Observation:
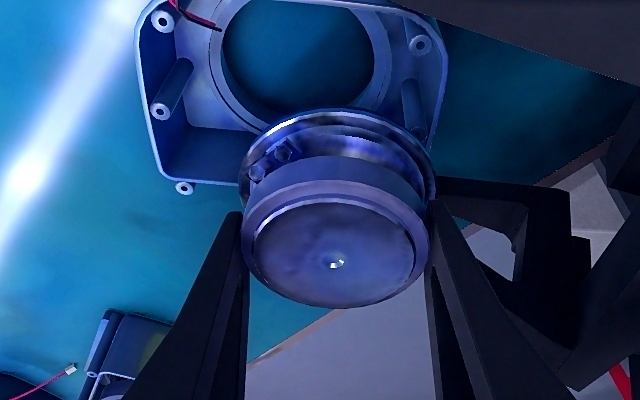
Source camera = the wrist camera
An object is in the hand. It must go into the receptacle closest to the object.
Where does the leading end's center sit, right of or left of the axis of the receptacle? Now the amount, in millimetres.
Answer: Right, 15.0 mm
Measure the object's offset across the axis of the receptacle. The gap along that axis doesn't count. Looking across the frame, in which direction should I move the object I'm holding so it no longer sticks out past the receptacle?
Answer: To the left.
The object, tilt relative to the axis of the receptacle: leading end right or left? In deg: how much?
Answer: 0°
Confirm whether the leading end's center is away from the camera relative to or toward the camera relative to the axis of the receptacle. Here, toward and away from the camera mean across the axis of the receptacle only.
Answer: Away
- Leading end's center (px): [337, 187]
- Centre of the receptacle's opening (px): [289, 107]
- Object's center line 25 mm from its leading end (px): [333, 257]
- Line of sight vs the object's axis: 41°
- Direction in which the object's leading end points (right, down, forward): [0.06, -0.68, 0.73]
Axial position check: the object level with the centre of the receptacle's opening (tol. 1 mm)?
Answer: No
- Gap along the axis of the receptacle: 11.7 mm
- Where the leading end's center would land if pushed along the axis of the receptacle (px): [338, 161]
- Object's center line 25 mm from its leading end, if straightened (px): [333, 257]
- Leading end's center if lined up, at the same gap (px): [284, 133]
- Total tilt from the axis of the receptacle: 1°
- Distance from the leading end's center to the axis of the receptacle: 22.0 mm
